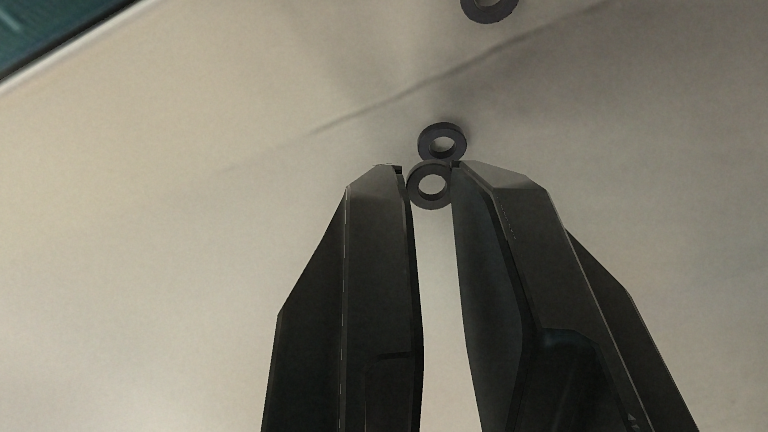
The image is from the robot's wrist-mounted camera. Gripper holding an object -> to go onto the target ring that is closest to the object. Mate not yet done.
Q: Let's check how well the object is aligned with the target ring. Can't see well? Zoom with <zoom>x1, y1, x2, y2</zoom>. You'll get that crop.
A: <zoom>350, 70, 510, 230</zoom>
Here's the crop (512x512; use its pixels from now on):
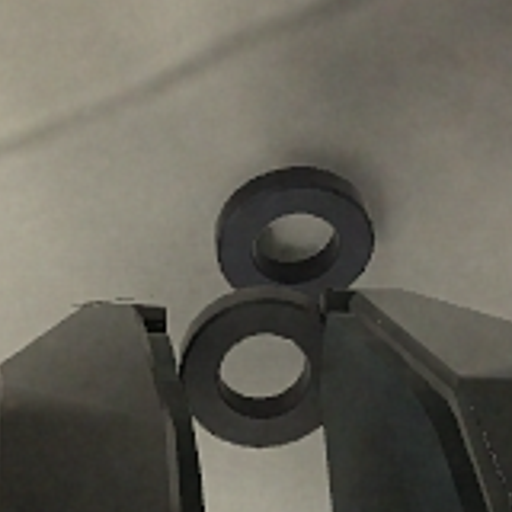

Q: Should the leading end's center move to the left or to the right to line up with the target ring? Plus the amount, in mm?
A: Right, 3 mm

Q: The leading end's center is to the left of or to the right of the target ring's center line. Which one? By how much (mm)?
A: Left, 3 mm

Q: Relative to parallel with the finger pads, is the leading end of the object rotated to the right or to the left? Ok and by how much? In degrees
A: Left, 0.1°

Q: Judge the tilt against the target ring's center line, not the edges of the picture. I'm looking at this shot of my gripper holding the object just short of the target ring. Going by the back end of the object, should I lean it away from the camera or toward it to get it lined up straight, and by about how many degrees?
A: Away from the camera, 14.1°

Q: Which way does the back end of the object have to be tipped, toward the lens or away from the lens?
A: Away from the lens

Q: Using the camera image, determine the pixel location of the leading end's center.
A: (261, 359)

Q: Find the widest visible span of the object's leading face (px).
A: 169 px

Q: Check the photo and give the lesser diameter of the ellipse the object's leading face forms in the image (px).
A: 148 px

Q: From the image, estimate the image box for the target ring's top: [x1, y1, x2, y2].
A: [216, 185, 375, 310]

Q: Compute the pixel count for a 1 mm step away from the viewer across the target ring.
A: 13.1

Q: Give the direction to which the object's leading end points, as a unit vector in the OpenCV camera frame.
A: [-0.02, -0.51, 0.86]

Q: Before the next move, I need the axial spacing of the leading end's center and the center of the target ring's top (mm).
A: 9 mm

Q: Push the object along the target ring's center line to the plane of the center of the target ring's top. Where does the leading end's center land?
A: (246, 259)
